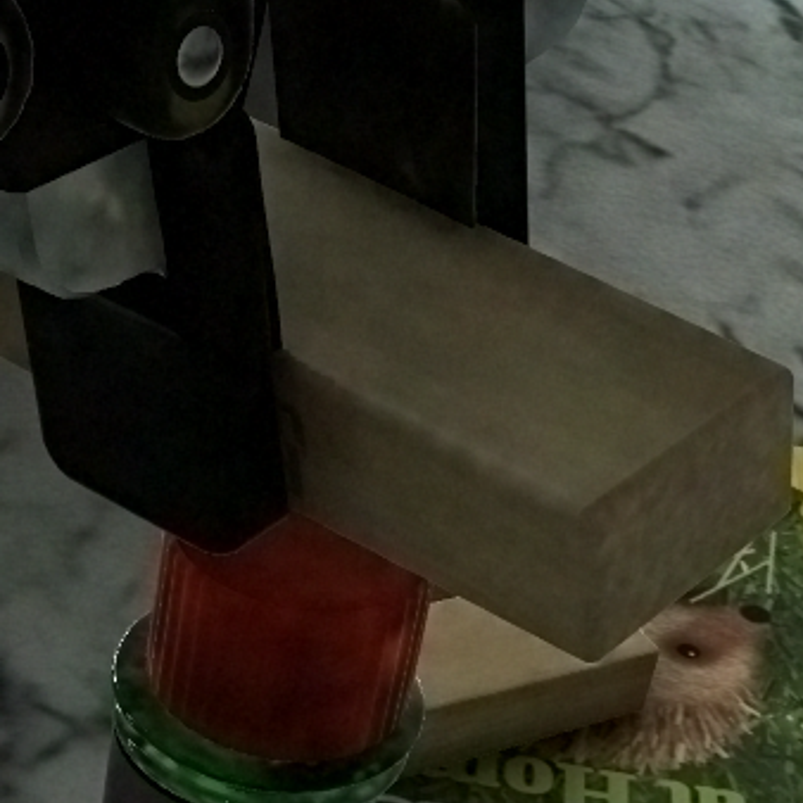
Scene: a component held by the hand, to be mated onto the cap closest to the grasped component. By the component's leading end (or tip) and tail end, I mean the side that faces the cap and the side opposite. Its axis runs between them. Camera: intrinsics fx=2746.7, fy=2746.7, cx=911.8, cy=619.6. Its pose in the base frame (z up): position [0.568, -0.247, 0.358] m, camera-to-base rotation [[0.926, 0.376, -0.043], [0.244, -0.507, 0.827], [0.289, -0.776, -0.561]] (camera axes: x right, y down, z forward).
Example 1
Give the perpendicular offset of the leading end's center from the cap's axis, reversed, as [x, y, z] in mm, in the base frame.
[-0.5, 0.1, 0.0]
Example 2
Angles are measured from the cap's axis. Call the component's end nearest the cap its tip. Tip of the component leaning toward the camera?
No
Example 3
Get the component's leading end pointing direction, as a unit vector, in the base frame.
[0.19, 0.12, -0.97]
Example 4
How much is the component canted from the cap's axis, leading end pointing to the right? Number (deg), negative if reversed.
12
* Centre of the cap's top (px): [304, 527]
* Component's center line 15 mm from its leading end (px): [322, 261]
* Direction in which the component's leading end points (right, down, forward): [-0.08, 0.77, 0.64]
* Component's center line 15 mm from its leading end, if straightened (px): [365, 261]
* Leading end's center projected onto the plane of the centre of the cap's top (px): [309, 529]
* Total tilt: 13 degrees
